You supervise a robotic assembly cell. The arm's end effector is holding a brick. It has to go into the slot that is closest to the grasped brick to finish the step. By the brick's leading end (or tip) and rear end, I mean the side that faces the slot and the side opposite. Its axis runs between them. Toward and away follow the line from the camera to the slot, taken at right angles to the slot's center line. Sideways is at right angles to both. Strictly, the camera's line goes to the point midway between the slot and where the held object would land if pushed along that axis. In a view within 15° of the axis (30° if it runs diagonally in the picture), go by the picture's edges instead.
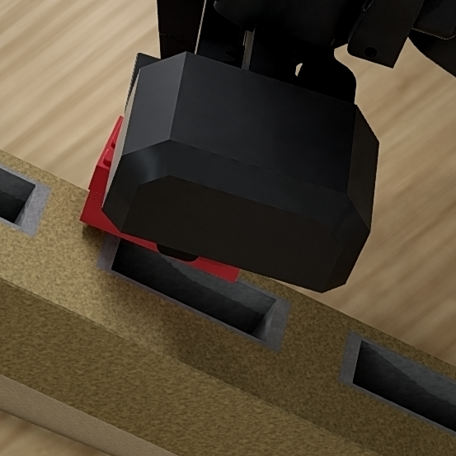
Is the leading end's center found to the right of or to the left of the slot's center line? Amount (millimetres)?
15 mm left
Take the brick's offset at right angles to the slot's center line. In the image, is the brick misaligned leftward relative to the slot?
Yes
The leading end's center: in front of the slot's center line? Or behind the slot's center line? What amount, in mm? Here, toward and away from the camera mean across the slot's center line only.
3 mm behind
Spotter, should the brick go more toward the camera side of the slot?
Yes
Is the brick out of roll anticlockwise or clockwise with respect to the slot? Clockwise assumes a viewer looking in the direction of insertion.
Clockwise
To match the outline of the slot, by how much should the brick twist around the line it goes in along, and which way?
Anticlockwise, 5°.
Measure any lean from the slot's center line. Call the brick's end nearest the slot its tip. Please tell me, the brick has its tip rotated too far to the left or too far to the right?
Too far to the right.
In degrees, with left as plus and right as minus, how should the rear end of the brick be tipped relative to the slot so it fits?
-9°
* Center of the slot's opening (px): [195, 284]
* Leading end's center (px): [164, 235]
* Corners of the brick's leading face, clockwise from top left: [94, 187], [247, 249], [234, 283], [79, 220]
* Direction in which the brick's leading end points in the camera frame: [-0.29, 0.67, 0.69]
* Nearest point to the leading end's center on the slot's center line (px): [204, 271]
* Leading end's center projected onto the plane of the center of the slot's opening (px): [154, 249]
